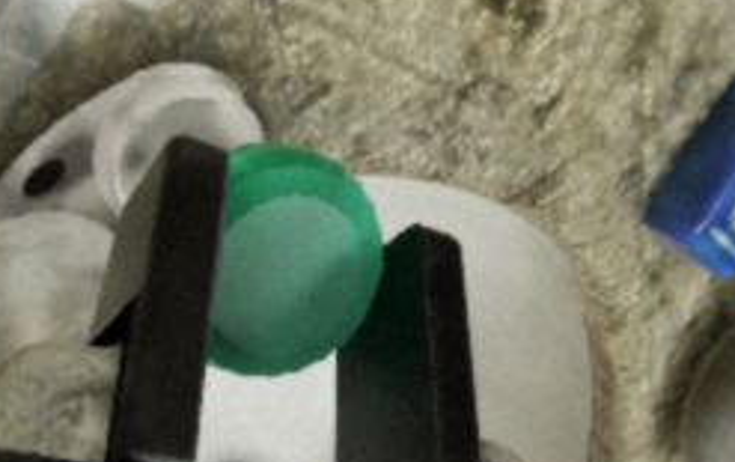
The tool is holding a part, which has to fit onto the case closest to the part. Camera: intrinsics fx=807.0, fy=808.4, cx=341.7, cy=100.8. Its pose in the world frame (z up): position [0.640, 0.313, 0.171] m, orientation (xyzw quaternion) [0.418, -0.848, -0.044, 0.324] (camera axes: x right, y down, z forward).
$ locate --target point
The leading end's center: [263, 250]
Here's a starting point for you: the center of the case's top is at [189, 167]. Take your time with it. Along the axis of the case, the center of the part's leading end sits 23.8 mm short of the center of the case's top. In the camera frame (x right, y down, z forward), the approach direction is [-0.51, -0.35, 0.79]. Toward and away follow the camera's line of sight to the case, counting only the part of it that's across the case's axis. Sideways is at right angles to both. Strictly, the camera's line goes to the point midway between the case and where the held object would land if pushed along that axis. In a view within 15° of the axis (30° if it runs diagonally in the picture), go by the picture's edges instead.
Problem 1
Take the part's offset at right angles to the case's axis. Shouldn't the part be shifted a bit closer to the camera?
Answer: Yes

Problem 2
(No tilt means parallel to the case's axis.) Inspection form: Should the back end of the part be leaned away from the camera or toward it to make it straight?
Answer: The back end should be leaned 14° away from the camera.

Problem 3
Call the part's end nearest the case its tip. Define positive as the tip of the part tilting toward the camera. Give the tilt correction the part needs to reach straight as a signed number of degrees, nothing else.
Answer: 14

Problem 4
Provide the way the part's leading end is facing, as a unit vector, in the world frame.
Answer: [-0.24, 0.01, -0.97]

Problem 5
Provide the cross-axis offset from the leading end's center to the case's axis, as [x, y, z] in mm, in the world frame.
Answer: [3.0, 0.0, 0.0]

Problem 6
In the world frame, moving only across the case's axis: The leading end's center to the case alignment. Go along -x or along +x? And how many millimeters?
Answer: +x, 3.0 mm
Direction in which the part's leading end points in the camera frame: [-0.40, -0.16, 0.90]
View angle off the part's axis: 27°
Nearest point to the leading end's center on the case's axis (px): [252, 238]
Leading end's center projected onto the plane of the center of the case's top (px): [199, 178]
